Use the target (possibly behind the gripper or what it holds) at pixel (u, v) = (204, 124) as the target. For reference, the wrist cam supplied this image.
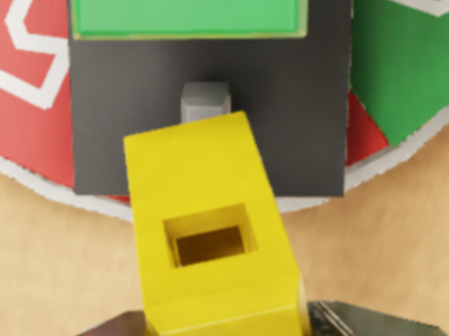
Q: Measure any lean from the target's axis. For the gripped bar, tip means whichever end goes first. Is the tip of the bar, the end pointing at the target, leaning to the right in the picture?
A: No
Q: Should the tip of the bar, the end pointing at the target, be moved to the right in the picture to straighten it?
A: Yes
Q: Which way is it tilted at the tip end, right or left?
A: left
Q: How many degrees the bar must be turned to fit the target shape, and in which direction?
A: 10.7° clockwise
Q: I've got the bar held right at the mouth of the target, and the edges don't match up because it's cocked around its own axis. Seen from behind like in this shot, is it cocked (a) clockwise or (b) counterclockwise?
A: b
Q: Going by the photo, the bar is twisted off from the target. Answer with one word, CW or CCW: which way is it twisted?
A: CCW
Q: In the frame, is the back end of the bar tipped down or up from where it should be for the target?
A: down
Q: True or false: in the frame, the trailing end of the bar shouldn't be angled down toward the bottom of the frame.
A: True
